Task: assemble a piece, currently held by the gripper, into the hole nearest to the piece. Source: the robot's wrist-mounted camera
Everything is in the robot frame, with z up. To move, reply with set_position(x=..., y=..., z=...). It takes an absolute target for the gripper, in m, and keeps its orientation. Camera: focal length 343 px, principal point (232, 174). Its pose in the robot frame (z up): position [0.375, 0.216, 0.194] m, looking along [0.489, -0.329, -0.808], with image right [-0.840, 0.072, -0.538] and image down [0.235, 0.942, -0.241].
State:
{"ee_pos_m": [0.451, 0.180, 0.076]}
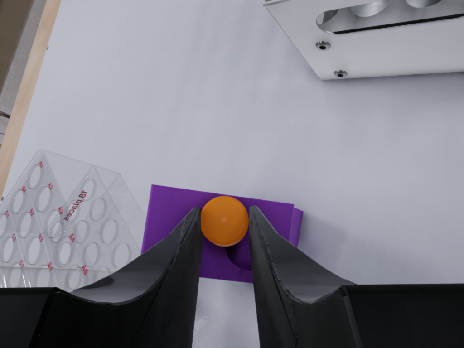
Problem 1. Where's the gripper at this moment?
[0.451, 0.180, 0.076]
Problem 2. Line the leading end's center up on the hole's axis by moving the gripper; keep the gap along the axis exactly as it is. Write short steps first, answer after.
Now at [0.451, 0.180, 0.076]
Move by [-0.007, 0.010, -0.010]
x: 0.451 - 0.007 = 0.444
y: 0.180 + 0.010 = 0.190
z: 0.076 - 0.010 = 0.066
Answer: set_position(x=0.444, y=0.190, z=0.066)
